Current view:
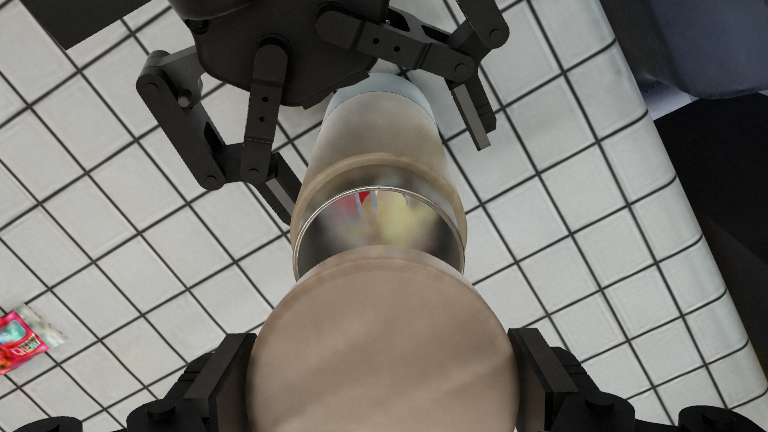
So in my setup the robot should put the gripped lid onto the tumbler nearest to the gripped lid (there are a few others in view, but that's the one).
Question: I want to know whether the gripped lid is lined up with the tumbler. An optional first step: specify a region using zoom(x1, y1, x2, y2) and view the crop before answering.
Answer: zoom(150, 32, 550, 432)
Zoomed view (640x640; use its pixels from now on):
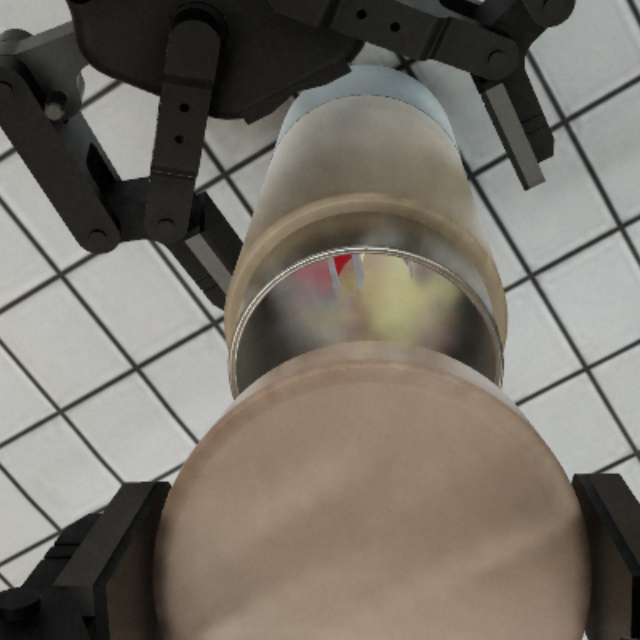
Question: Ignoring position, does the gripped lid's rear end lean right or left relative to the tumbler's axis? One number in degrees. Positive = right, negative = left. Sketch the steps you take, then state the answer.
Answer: Leading end at (373, 527)
20 mm back along its center line: (372, 569)
If it were straight, that would be at (373, 611)
The difference has a component of 1.6 px left
At about 6.71 px/mm, that's 1.6 / 6.71 = 0.2 mm
Its rear end leans asin(0.2 / 20) = 1° that way, so its leading end points right
So: -1
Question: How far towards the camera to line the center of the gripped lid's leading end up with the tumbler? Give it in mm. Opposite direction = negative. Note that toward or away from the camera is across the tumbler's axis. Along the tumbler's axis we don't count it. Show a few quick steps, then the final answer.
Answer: Leading end at (373, 527), tumbler at (365, 374)
Gap along the axis ≈ 40.0 mm
Pushed straight on, it lands at (372, 405)
Its miss has a component of 31.7 px farther from the camera
Scale that way ≈ 4.25 px/mm
Offset = 31.7 / 4.25 = 7.5 mm
So: 7.5
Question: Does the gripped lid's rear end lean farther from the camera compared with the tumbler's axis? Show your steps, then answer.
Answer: Leading end at (373, 527)
20 mm back along its center line: (372, 569)
If it were straight, that would be at (373, 611)
The difference has a component of 36.3 px closer to the camera
At about 5.28 px/mm, that's 36.3 / 5.28 = 6.9 mm
Its rear end leans asin(6.9 / 20) = 20° that way, so its leading end points farther from the camera
So: No
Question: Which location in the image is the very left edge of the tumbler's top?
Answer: (226, 374)
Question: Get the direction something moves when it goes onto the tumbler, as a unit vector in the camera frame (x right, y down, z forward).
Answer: [-0.01, -0.41, 0.91]
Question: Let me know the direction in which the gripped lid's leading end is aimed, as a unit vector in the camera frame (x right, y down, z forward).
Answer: [0.01, -0.07, 1.00]
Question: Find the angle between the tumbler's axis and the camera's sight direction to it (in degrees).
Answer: 29
